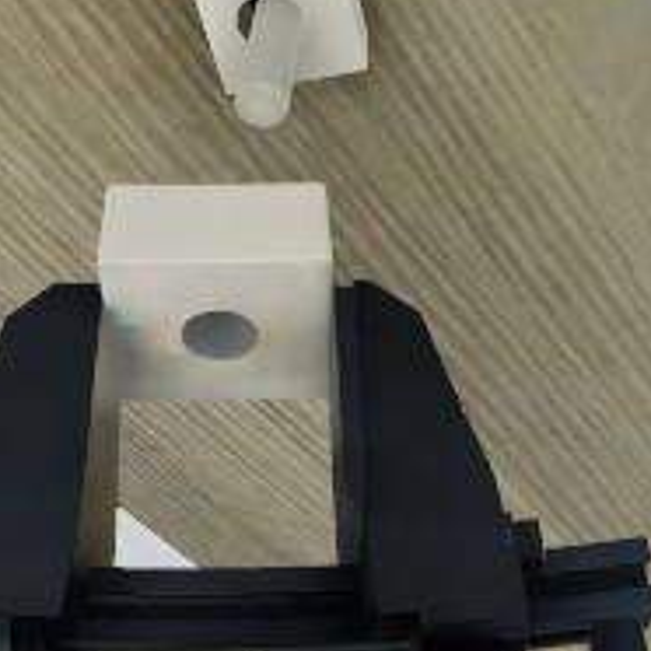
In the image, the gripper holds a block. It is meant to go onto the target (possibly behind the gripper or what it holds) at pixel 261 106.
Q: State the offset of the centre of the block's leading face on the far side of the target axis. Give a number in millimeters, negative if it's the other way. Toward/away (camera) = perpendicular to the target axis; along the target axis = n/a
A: 5.9

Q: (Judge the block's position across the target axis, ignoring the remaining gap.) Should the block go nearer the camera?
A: Yes

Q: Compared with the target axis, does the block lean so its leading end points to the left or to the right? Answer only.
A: Left

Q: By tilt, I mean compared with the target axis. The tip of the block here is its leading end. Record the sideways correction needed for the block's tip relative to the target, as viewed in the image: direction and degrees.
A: Right, 7°

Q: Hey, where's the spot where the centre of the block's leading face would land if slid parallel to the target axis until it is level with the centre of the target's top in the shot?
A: [245, 133]

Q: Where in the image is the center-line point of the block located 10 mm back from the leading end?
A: [219, 309]

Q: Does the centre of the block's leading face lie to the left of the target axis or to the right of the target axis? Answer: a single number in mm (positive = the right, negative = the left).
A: -1.8

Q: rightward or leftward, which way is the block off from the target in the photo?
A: leftward

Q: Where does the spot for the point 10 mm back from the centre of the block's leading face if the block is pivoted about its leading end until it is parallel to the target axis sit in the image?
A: [211, 303]

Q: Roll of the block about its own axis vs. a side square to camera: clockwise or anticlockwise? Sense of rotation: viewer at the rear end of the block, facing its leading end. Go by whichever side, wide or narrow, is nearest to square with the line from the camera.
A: Anticlockwise

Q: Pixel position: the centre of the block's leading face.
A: [220, 257]

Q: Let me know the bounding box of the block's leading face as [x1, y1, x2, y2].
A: [104, 179, 327, 324]
